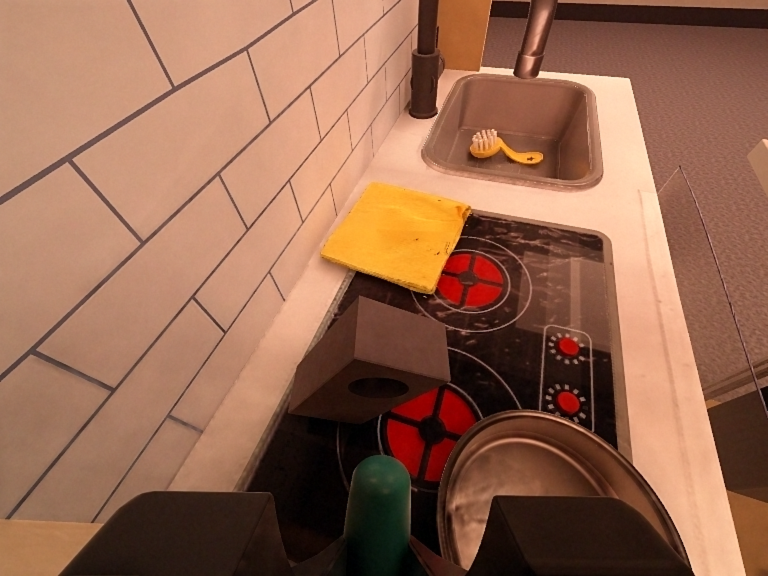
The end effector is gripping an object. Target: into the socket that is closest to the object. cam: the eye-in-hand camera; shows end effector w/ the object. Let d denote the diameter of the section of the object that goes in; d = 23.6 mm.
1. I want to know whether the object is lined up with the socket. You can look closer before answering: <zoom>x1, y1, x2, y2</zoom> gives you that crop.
<zoom>200, 266, 510, 576</zoom>
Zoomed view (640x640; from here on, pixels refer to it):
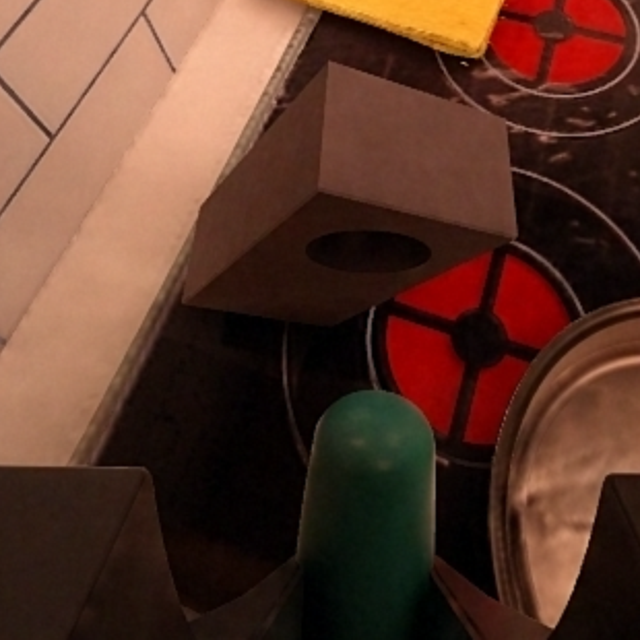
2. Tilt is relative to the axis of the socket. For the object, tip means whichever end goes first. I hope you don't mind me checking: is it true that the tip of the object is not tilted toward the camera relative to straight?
No
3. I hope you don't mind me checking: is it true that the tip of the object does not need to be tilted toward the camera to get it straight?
Yes
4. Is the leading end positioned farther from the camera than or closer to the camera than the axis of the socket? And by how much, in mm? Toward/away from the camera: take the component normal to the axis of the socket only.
farther, 5.2 mm
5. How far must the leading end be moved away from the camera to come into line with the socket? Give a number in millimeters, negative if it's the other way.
-5.2
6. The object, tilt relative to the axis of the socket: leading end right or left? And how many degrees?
right, 1°
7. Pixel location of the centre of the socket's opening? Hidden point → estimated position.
(368, 253)
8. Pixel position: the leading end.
(375, 398)
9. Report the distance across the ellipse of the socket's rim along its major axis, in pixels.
126 px
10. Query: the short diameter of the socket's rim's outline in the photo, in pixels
43 px
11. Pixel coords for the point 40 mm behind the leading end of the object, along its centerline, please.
(366, 622)
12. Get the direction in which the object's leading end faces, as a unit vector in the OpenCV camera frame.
[0.04, -1.00, 0.06]
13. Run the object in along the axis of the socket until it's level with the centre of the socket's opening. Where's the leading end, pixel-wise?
(378, 262)
